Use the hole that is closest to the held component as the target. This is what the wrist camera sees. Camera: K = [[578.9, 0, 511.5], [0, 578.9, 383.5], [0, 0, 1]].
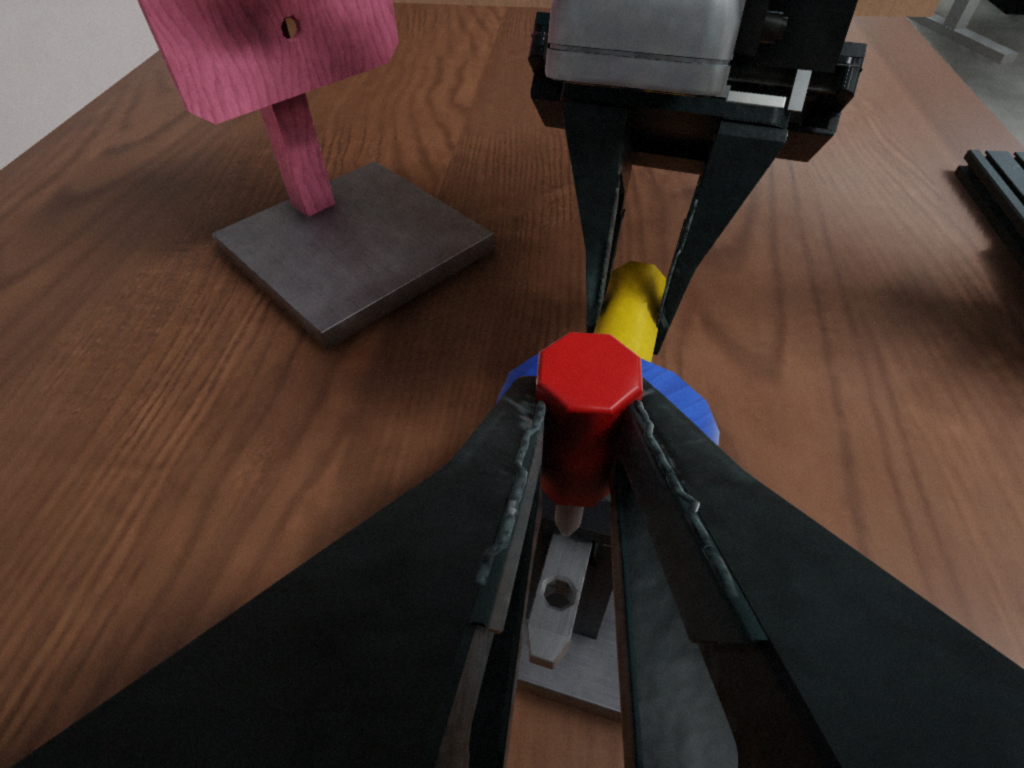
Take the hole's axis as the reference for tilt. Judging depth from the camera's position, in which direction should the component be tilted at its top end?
Away from the camera's position

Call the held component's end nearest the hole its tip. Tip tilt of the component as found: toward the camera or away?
As found, the tip is tilted 3° away from the camera.

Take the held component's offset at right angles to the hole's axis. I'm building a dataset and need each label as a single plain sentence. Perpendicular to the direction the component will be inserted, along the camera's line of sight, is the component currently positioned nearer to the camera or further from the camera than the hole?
It is positioned further from the camera.

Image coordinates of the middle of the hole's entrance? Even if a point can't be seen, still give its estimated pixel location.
(558, 592)

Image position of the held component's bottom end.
(566, 531)

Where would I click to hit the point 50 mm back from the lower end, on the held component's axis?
(585, 396)

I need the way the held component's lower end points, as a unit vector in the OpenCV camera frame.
[0.01, 0.61, 0.79]

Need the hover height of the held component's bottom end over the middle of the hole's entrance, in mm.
28.3 mm

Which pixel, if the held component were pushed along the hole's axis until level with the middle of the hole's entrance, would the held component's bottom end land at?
(559, 581)

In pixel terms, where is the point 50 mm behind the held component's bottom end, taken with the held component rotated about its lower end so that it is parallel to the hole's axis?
(586, 384)
